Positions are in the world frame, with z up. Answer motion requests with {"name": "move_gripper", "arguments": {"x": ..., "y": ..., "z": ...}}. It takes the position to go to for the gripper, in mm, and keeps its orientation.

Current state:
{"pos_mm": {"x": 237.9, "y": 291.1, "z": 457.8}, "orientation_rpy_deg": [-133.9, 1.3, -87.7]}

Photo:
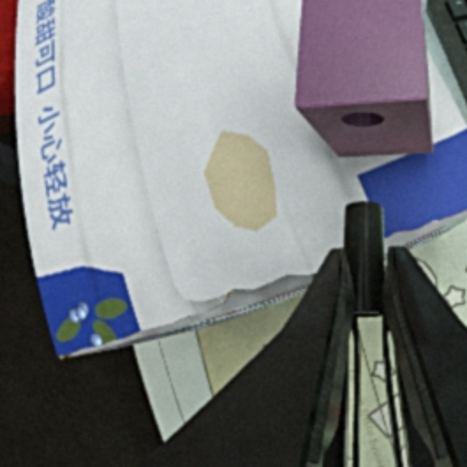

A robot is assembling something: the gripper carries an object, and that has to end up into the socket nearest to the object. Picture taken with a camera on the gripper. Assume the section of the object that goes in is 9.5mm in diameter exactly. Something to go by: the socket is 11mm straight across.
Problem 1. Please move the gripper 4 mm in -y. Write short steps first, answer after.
Now at {"x": 237.9, "y": 291.1, "z": 457.8}
Move by {"x": 0.0, "y": -4.0, "z": 0.0}
x: 237.9 + 0.0 = 237.9
y: 291.1 - 4.0 = 287.1
z: 457.8 + 0.0 = 457.8
Answer: {"name": "move_gripper", "arguments": {"x": 237.9, "y": 287.1, "z": 457.8}}
